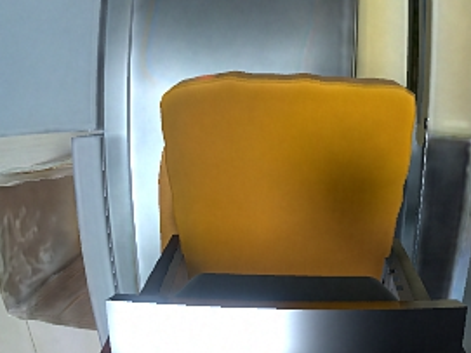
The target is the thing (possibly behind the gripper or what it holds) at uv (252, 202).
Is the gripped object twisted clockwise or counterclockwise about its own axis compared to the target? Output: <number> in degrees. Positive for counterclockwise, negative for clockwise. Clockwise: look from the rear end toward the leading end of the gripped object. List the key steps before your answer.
Across its leading end, its midline runs from x=181, y=197 to x=388, y=204
Matched to the target, that would run from x=181, y=195 to x=388, y=206
So it's rolled about 1° counterclockwise
=> 1
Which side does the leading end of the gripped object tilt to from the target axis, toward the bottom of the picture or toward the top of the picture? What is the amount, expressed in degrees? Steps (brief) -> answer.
Leading end at x=285, y=200
10 mm back along its center line: x=284, y=215
If it were straight, that would be at x=284, y=207
The difference has a component of 8.2 px toward the bottom of the picture
At about 3.28 px/mm, that's 8.2 / 3.28 = 2.5 mm
Its rear end leans asin(2.5 / 10) = 14° that way, so its leading end points toward the top of the picture
=> Up, 14°
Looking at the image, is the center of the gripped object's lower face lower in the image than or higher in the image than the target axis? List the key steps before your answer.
Leading end at x=285, y=200, target at x=252, y=202
Gap along the axis ≈ 20.8 mm
Pushed straight on, it lands at x=286, y=188
Its miss has a component of 13.2 px toward the top of the picture
Scale that way ≈ 2.62 px/mm
Offset = 13.2 / 2.62 = 5.0 mm
=> Higher
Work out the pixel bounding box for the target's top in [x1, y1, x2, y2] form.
[156, 79, 359, 313]
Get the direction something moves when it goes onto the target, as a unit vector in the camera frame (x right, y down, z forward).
[-0.03, -0.27, 0.96]
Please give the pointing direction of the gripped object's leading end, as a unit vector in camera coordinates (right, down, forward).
[-0.04, -0.51, 0.86]
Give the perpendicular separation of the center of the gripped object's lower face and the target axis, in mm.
13.9 mm
